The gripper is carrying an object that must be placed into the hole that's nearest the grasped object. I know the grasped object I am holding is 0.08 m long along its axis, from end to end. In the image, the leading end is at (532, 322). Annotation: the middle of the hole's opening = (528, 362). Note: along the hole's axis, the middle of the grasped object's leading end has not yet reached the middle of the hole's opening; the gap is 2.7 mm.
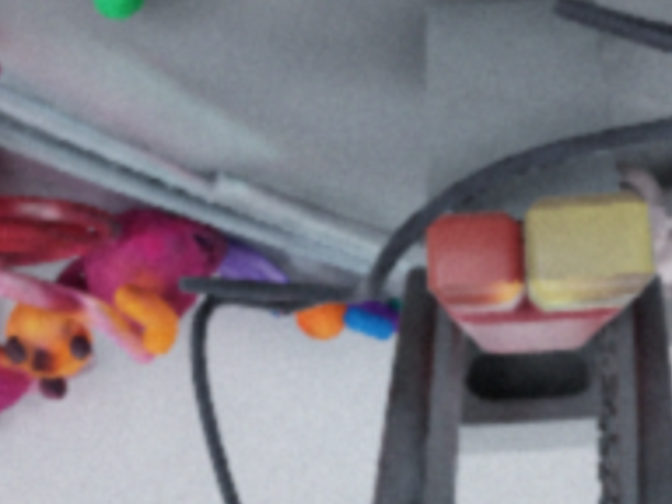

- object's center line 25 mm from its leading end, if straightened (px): (535, 273)

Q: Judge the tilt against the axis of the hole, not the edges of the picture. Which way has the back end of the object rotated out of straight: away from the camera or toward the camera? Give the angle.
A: Toward the camera, 12°

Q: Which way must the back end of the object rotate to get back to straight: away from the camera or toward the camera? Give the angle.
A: Away from the camera, 12°
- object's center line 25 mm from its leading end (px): (533, 308)
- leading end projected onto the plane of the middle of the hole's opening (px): (532, 326)

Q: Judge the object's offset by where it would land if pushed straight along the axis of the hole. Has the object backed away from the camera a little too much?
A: Yes

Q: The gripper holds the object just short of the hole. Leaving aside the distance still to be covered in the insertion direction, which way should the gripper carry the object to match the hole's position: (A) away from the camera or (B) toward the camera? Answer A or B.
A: B
